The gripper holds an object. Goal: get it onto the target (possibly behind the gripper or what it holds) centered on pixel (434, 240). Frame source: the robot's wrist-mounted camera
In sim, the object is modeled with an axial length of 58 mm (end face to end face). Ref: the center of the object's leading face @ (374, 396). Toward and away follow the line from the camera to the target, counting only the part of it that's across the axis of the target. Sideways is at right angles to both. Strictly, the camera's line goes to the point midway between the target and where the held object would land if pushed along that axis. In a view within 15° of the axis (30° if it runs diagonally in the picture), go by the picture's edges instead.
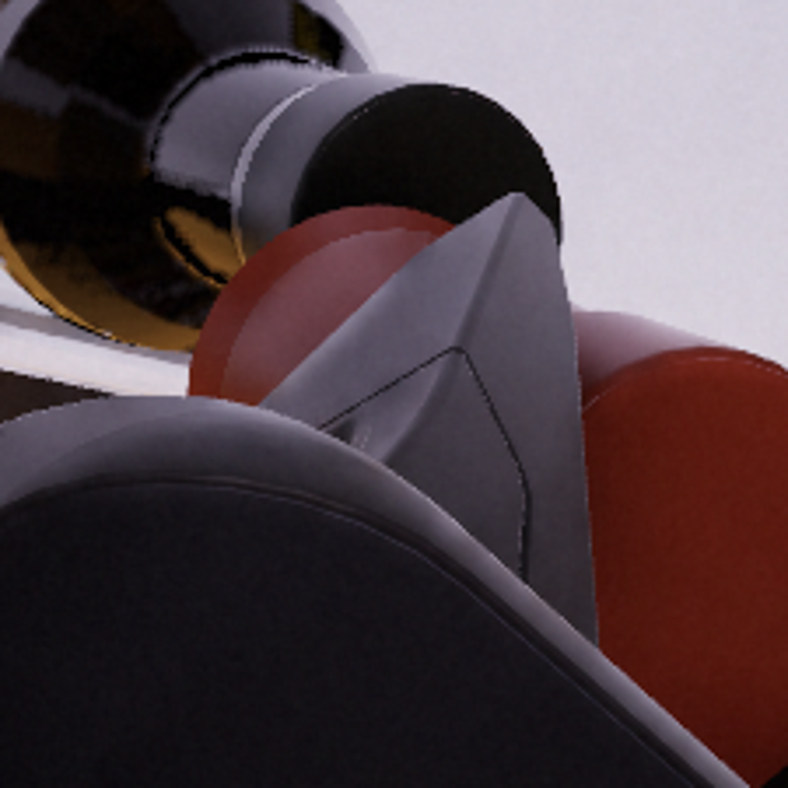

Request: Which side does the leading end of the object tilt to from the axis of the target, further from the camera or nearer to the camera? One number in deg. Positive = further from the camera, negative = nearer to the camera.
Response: 3
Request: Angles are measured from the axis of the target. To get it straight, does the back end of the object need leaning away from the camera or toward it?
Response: Away from the camera
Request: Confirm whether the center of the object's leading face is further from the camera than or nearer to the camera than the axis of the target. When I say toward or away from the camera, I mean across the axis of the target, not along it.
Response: Nearer
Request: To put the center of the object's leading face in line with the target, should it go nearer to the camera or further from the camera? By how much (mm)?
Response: 1.6 mm further
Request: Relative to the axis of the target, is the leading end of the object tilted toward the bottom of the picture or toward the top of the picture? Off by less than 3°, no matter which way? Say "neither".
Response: neither
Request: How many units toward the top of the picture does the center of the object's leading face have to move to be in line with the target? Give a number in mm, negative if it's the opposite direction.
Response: 16.8
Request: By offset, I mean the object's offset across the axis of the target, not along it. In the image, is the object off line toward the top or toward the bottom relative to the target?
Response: Toward the bottom
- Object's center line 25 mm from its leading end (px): (483, 466)
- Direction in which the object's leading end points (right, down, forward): [-0.50, -0.10, 0.86]
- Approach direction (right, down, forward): [-0.53, -0.14, 0.84]
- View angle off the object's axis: 26°
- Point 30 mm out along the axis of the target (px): (581, 303)
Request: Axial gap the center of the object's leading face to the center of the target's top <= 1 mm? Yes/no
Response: No
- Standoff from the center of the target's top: 8.2 mm
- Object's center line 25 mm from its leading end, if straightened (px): (493, 478)
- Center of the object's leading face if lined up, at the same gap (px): (469, 256)
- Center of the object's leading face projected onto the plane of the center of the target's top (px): (343, 374)
